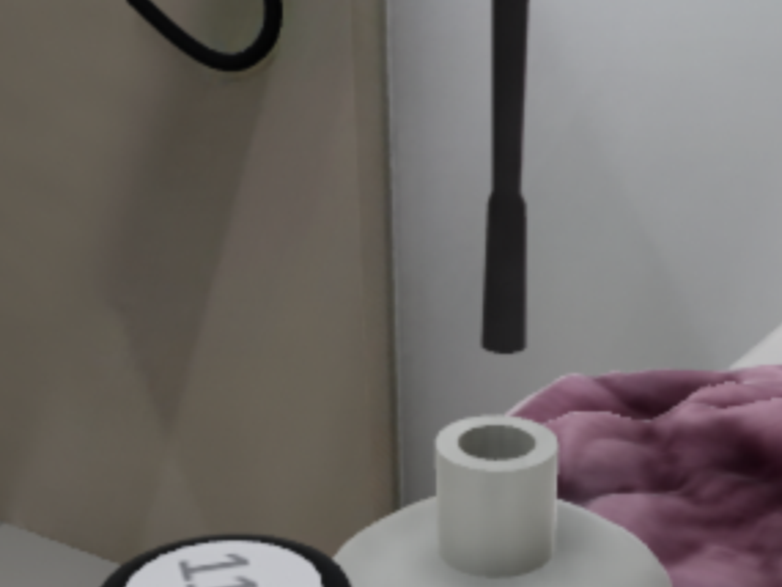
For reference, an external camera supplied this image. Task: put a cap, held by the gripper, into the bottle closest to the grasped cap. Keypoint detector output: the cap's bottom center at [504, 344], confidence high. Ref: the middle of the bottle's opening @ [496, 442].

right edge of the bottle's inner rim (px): [536, 443]
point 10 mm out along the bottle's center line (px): [497, 338]
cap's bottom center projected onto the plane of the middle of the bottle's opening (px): [502, 463]
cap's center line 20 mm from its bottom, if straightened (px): [507, 99]
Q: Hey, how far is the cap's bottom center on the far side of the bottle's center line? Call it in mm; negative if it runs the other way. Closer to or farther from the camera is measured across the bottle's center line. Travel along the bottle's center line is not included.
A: -4.1
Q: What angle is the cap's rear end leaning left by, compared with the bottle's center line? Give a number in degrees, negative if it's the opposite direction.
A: 0
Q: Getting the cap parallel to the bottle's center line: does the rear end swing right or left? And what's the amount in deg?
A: 0°
